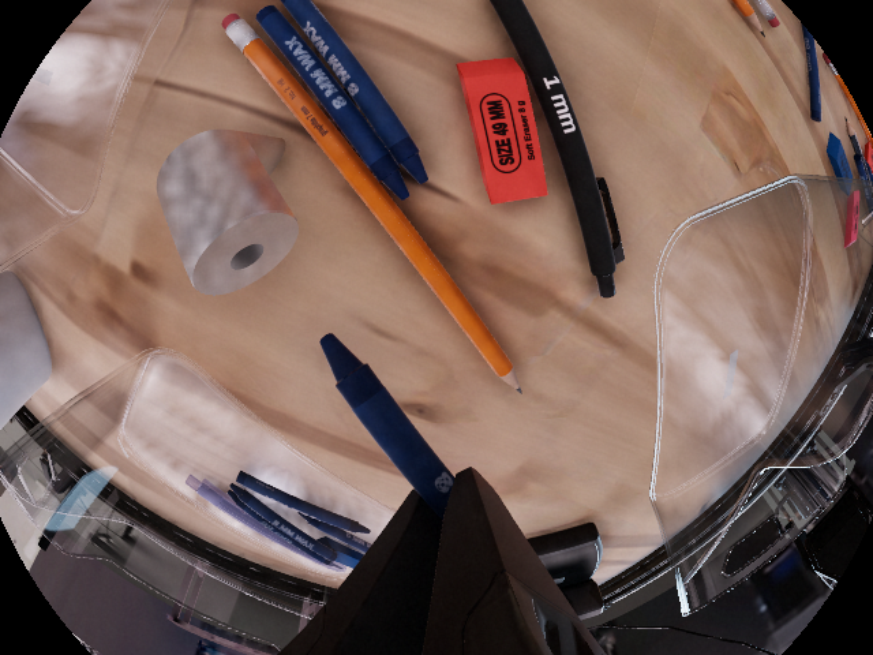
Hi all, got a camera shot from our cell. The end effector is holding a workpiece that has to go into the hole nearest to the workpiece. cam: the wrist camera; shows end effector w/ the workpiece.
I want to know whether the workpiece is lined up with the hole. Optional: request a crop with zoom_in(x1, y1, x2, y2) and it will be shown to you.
zoom_in(100, 150, 420, 470)
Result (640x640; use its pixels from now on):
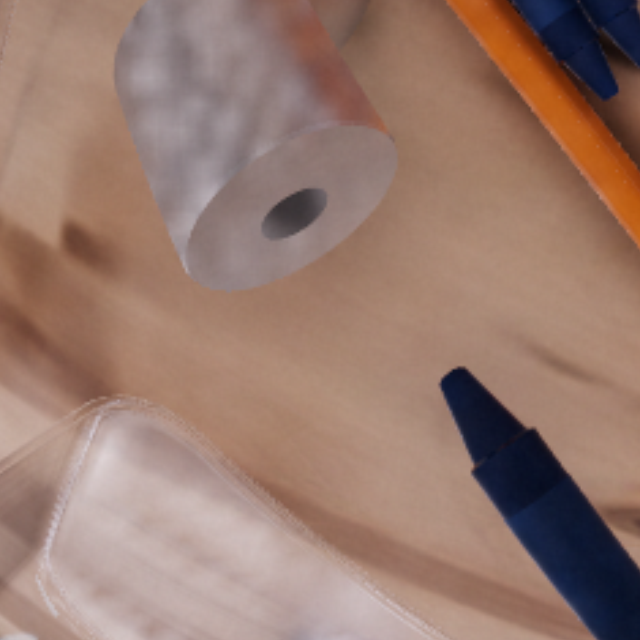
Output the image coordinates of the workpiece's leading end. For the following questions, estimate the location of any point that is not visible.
(450, 373)
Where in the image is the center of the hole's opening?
(294, 214)
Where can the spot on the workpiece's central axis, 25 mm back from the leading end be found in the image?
(595, 575)
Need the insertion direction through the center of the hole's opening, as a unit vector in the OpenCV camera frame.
[-0.59, -0.81, 0.00]
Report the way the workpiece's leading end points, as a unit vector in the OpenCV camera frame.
[-0.58, -0.82, -0.02]
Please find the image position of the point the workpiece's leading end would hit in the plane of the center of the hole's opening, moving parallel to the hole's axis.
(325, 174)
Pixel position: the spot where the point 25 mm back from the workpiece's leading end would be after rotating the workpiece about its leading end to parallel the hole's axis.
(597, 574)
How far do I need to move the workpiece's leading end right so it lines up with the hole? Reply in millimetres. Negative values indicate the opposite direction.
-5.3
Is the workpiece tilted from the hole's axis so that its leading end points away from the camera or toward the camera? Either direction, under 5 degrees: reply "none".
none
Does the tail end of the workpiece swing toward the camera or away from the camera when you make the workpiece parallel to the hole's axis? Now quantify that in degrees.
toward, 1 degree
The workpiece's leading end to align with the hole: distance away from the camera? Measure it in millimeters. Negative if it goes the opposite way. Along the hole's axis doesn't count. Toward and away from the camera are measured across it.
3.9
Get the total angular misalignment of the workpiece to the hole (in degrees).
2 degrees
